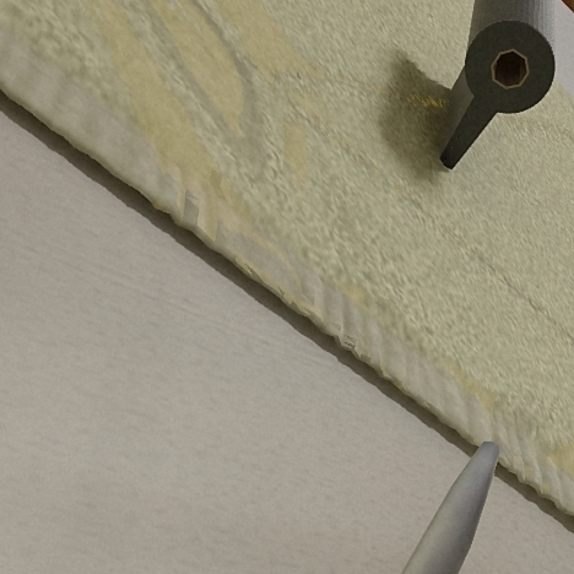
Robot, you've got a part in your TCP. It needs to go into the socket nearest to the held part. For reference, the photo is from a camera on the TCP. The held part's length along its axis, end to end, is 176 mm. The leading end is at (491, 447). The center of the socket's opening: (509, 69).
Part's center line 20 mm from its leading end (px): (439, 548)
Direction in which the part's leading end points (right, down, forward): [0.35, -0.67, 0.66]
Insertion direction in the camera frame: [0.08, -0.65, 0.75]
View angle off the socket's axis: 18.4°
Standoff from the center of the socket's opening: 155.4 mm
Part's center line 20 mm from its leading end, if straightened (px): (484, 546)

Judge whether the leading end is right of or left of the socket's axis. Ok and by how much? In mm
Right, 1.2 mm

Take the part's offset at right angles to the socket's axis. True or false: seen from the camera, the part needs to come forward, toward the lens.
False

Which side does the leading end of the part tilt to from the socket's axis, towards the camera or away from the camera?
Towards
